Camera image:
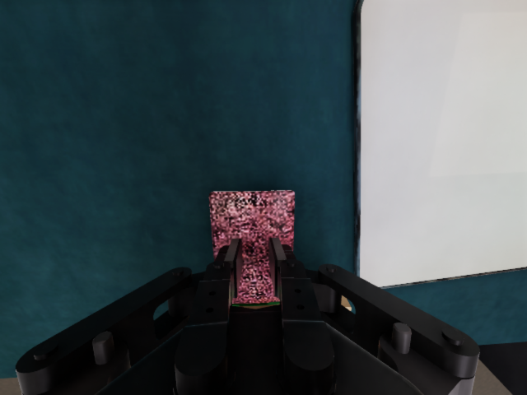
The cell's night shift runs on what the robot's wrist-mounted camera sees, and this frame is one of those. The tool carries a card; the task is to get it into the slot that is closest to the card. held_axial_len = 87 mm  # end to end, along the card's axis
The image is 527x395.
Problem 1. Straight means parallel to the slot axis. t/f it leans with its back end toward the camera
false

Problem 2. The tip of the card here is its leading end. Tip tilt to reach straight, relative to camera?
4° away from the camera.

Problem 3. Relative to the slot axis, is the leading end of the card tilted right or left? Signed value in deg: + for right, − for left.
0
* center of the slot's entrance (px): (253, 303)
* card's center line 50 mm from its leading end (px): (253, 242)
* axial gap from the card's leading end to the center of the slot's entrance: 0.7 mm
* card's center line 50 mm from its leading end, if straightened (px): (253, 245)
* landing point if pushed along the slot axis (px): (254, 302)
